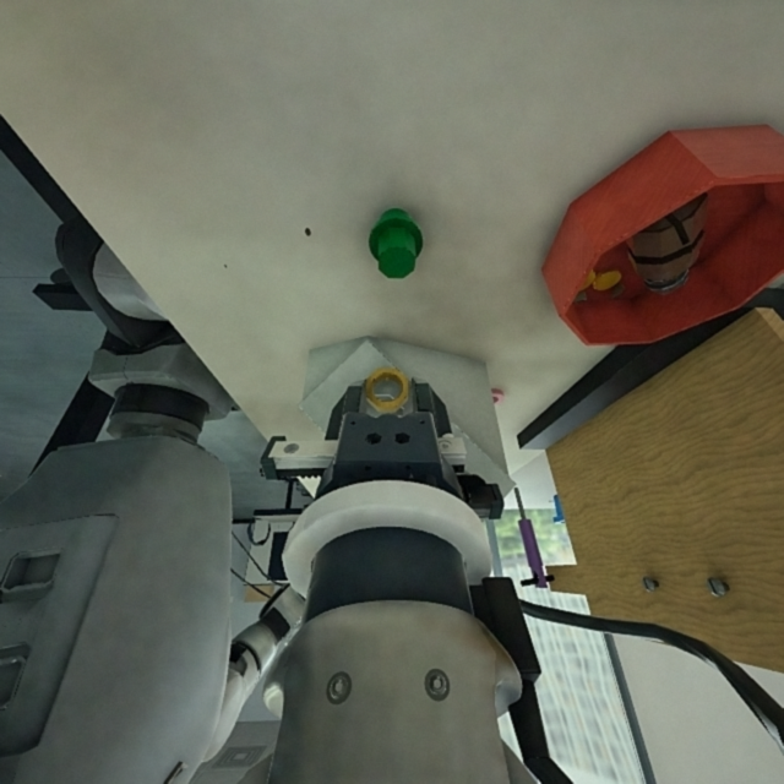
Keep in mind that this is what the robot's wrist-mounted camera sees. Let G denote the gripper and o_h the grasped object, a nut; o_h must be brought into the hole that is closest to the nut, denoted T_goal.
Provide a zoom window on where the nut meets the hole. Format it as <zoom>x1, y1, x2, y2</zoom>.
<zoom>290, 300, 460, 470</zoom>
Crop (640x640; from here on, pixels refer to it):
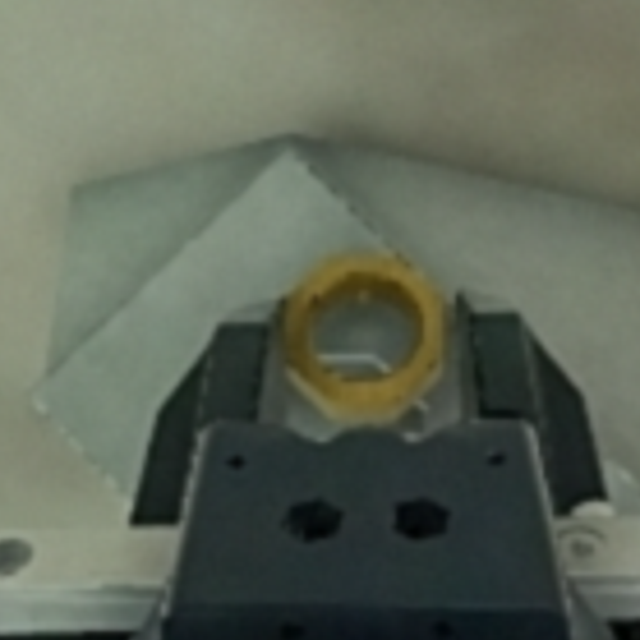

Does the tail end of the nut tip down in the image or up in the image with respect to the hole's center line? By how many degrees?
14° up

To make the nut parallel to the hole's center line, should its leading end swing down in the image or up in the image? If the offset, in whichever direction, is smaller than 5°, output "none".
Up

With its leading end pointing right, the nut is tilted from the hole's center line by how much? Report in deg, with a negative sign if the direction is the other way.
2

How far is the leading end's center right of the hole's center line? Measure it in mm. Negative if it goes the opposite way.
5.1

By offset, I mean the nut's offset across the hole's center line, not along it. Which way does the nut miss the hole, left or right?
right

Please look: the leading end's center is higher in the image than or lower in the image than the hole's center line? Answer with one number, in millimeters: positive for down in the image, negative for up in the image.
-16.9

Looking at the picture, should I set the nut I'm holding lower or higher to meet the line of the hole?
lower

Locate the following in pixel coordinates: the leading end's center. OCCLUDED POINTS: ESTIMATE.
(364, 348)

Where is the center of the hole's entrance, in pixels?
(335, 446)

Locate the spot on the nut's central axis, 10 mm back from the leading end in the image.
(363, 326)

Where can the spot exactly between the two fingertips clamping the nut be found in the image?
(363, 323)

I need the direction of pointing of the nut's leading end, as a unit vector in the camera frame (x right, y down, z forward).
[0.01, 0.39, 0.92]

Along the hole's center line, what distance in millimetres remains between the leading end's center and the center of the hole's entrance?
Unclear when looking along the axis: about 0 to 18 mm. A side view would settle it.

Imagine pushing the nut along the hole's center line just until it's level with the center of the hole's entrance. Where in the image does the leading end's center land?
(364, 352)

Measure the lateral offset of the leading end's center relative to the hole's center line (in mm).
17.7
